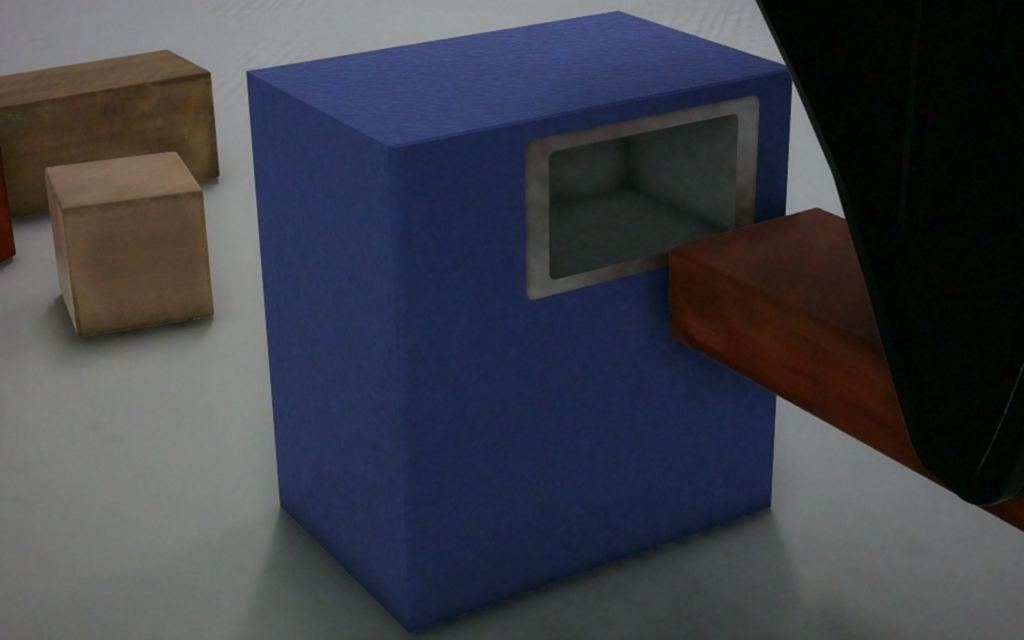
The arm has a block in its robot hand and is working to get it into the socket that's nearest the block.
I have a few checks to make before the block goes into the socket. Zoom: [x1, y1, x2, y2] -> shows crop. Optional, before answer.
[400, 20, 960, 580]
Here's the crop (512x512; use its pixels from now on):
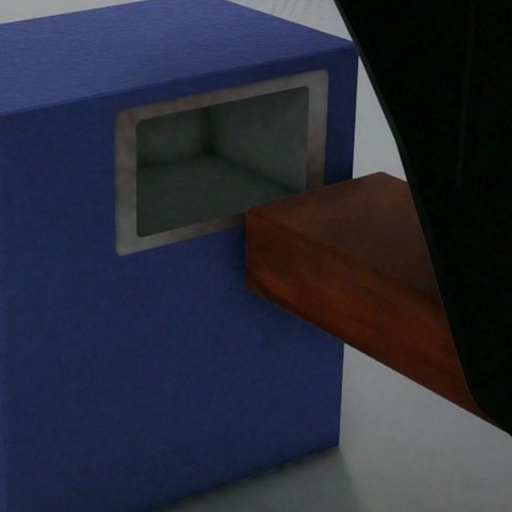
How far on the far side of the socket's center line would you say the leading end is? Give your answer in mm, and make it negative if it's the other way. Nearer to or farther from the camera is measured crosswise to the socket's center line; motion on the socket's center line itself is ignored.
19.0
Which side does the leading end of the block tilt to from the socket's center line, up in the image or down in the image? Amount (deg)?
0°
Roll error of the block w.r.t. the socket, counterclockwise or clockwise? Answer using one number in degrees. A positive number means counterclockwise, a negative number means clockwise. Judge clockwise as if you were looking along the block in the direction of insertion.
1
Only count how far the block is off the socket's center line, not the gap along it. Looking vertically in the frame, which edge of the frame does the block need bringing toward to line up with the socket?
The top edge
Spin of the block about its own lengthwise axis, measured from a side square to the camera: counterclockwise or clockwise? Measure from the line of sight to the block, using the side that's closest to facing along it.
Counterclockwise
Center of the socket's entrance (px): (224, 160)
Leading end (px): (313, 228)
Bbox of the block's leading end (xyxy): [243, 169, 381, 289]
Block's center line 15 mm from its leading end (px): (373, 257)
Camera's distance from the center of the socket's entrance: 25.6 cm
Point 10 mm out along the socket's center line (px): (261, 177)
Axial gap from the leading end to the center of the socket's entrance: 5.7 mm
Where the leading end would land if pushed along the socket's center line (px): (292, 218)
